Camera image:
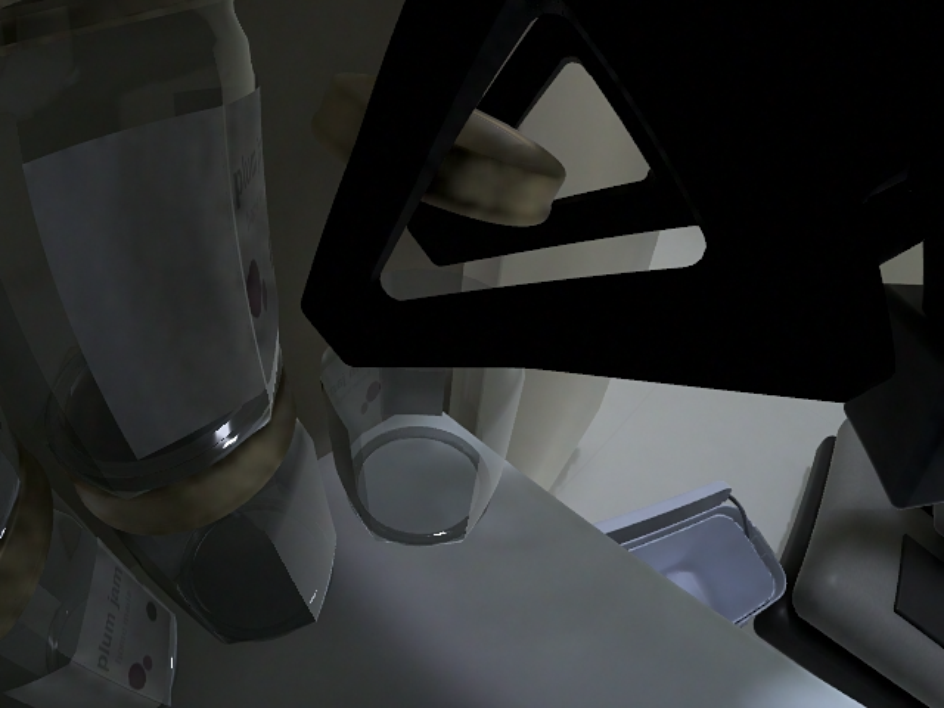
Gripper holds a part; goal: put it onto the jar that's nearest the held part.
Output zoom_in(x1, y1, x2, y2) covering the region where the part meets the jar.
zoom_in(280, 30, 680, 430)
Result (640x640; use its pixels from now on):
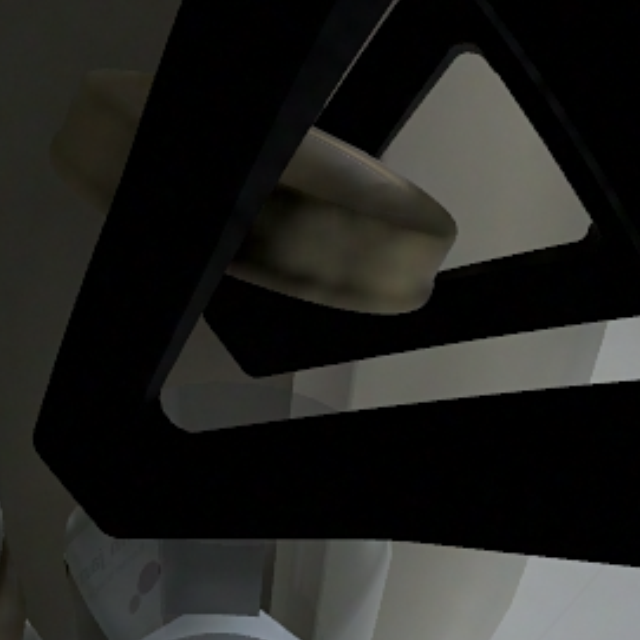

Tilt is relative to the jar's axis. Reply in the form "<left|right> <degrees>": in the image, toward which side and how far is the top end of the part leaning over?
right 18.4

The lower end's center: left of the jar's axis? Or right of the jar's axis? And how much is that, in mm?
0 mm

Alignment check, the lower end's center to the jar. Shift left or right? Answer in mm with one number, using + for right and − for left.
0

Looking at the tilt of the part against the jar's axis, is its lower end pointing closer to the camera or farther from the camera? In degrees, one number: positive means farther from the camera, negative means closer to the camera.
2.4

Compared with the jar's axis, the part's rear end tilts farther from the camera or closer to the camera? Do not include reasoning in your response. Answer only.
Closer
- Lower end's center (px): (245, 208)
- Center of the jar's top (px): (233, 449)
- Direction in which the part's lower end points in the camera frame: [-0.41, 0.71, 0.57]

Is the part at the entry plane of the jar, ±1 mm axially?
No
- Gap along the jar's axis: 34 mm
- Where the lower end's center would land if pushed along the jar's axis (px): (229, 448)
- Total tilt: 18.5 deg
